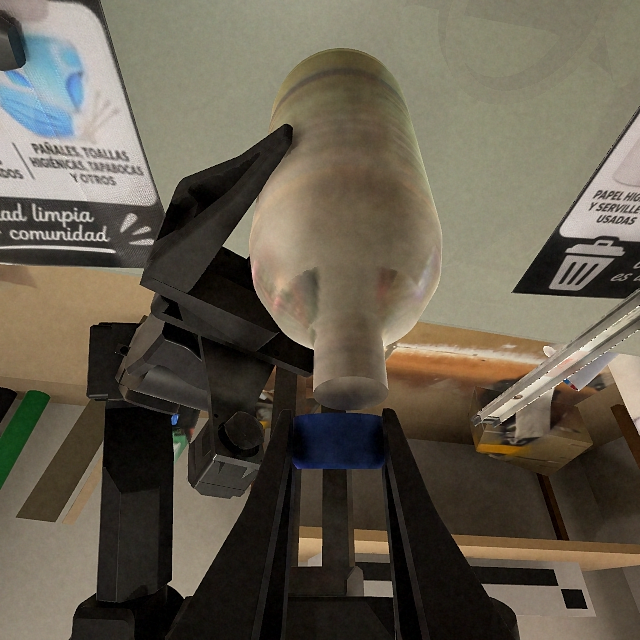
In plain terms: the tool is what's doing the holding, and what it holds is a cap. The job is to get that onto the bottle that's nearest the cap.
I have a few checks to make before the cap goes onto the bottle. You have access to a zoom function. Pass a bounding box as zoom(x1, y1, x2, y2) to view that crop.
zoom(260, 310, 460, 510)
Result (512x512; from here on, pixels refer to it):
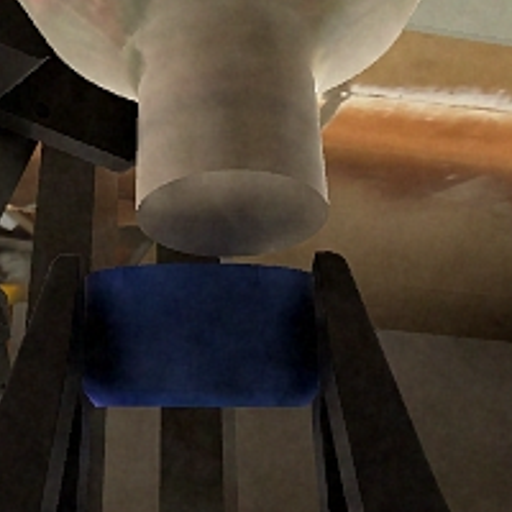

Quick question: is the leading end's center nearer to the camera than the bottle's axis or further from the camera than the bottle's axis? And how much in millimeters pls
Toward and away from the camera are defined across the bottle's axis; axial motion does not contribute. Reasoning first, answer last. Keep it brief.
Leading end at (198,277), bottle at (231,217)
Gap along the axis ≈ 6.2 mm
Pushed straight on, it lands at (197,231)
Its miss has a component of 13.7 px further from the camera
Scale that way ≈ 3.51 px/mm
Offset = 13.7 / 3.51 = 3.9 mm
So: 3.9 mm further

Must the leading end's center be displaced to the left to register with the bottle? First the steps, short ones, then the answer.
Leading end at (198,277), bottle at (231,217)
Gap along the axis ≈ 6.2 mm
Pushed straight on, it lands at (197,231)
Its miss has a component of 34.3 px to the left
Scale that way ≈ 7.87 px/mm
Offset = 34.3 / 7.87 = 4.4 mm
So: No

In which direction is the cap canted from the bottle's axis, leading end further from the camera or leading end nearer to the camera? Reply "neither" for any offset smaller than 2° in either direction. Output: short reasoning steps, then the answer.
If it were straight, the cap would be seen about 67° from end-on
It's seen about 83° from end-on
Its tail end leans 83 - 67 = 16° further from the camera, so its leading end points nearer to the camera
So: Nearer

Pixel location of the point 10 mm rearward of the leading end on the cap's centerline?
(200,361)

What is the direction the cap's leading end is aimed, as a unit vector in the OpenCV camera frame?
[0.00, -0.93, 0.36]

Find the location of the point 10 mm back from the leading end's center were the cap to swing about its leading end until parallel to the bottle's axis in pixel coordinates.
(200,356)

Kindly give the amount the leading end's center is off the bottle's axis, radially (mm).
5.8
